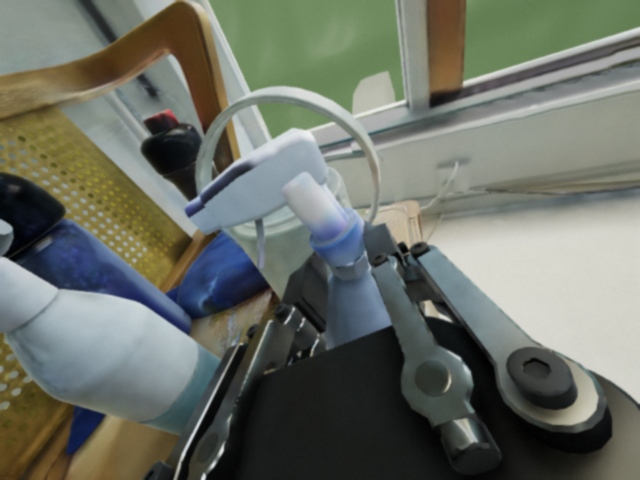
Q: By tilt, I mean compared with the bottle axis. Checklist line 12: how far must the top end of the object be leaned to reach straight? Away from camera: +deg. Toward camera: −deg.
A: -5°
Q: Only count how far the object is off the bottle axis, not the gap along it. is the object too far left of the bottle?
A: no
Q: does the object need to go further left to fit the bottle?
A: yes
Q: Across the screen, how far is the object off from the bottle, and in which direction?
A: 1.8 mm to the right
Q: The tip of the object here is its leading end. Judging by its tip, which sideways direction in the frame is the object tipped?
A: Right
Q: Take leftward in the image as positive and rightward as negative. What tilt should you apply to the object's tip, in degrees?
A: 15°
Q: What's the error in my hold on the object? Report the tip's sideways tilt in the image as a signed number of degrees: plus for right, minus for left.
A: 15°
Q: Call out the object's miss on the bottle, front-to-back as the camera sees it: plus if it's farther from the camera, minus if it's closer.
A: -6.6 mm
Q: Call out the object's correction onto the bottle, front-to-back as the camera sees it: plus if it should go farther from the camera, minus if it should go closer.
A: +6.6 mm
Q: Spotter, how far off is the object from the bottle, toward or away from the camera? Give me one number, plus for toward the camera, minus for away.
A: +6.6 mm
